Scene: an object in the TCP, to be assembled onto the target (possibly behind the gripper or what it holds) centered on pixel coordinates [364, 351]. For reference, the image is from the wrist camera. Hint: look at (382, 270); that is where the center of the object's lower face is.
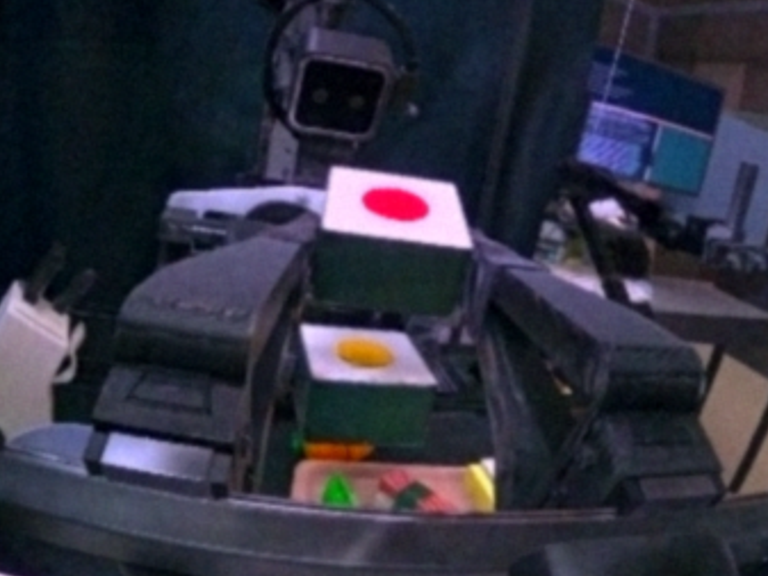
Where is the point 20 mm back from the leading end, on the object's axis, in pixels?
(394, 209)
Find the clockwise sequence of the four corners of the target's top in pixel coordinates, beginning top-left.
(297, 321), (406, 331), (442, 385), (310, 377)
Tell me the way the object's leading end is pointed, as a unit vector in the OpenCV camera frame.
[-0.16, 0.85, 0.50]
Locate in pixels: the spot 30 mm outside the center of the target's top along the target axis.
(383, 258)
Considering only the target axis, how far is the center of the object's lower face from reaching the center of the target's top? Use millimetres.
27.4 mm
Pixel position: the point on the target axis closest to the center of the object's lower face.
(381, 267)
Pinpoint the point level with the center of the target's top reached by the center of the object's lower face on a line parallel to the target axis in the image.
(365, 356)
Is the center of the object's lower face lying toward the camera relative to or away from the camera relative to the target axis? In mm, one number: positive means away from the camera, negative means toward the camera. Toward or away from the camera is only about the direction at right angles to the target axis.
-3.6
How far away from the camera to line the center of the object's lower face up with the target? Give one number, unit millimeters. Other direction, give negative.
3.6
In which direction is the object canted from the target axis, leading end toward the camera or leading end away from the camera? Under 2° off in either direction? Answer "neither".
Away
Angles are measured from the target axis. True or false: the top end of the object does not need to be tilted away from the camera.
False
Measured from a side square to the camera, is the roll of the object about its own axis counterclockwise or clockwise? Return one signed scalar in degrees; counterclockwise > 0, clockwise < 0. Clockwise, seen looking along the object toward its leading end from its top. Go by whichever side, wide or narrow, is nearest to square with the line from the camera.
7
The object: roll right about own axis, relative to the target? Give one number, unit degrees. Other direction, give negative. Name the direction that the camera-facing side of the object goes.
-10
